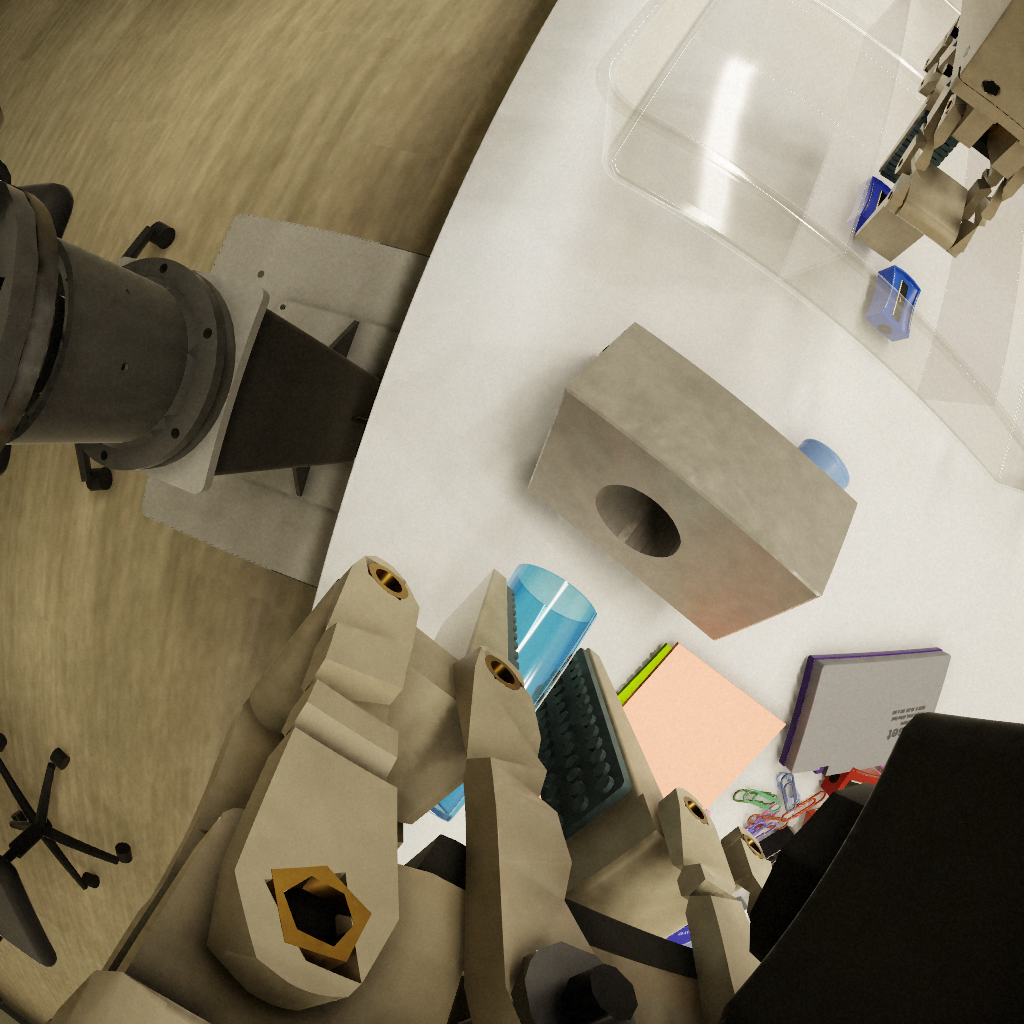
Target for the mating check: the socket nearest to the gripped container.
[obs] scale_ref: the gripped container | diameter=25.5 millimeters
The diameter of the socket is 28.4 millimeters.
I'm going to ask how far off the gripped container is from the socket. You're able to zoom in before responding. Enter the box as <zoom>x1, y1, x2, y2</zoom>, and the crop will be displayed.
<zoom>440, 400, 700, 660</zoom>
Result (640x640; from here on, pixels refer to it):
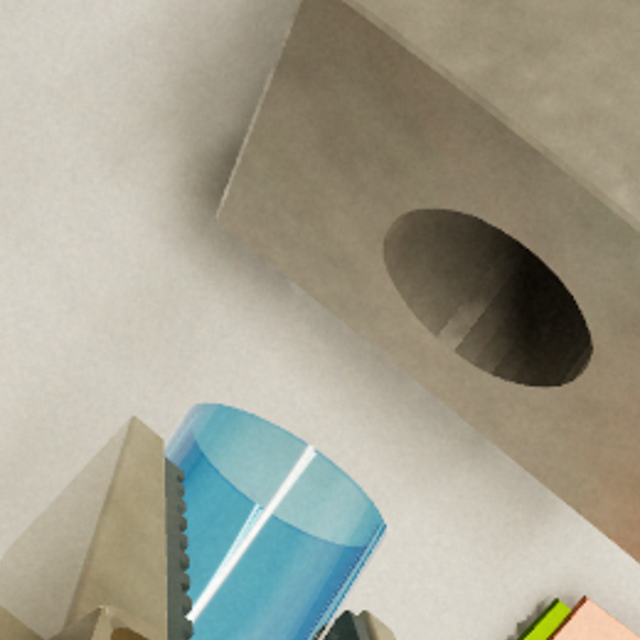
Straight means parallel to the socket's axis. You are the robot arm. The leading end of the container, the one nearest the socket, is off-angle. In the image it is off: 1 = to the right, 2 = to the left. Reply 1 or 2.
2
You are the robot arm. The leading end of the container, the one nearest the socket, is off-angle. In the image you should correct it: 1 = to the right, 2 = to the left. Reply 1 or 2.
1
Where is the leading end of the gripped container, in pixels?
(283, 480)
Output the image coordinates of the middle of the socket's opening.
(484, 301)
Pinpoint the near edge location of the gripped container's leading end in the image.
(309, 444)
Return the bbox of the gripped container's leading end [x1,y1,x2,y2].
[184, 402, 386, 551]
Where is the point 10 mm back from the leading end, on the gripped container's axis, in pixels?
(232, 554)
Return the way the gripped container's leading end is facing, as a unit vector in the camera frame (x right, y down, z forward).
[0.56, -0.72, 0.41]
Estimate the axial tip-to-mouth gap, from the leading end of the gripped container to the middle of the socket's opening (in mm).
32.4
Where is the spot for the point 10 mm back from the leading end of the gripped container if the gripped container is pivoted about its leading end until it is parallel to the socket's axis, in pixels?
(226, 549)
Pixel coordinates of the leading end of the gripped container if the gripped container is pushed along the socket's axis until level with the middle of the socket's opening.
(447, 276)
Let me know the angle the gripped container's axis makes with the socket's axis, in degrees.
5.0
